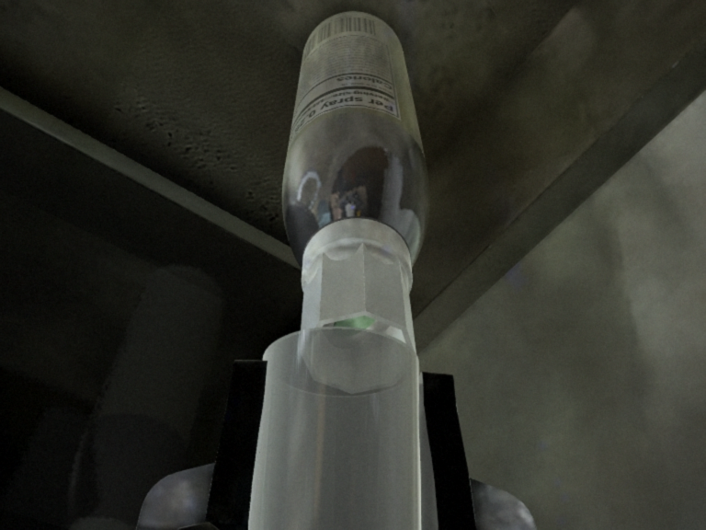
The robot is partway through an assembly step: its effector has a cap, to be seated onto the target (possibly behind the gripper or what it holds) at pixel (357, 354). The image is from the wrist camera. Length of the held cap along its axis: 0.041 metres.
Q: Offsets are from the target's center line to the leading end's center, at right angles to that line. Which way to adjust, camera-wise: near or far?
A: Far.
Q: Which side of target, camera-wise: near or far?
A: Near.
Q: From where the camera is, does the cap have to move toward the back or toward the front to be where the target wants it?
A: back
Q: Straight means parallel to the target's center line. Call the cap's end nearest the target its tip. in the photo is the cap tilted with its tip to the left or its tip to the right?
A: right
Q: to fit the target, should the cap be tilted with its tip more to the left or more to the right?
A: left
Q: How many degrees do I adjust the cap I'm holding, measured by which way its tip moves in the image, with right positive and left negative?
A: -2°
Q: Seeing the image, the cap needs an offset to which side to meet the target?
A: The right
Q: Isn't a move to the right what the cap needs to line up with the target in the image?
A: Yes
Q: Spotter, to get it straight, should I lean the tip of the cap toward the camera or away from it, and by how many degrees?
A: Away from the camera, 17°
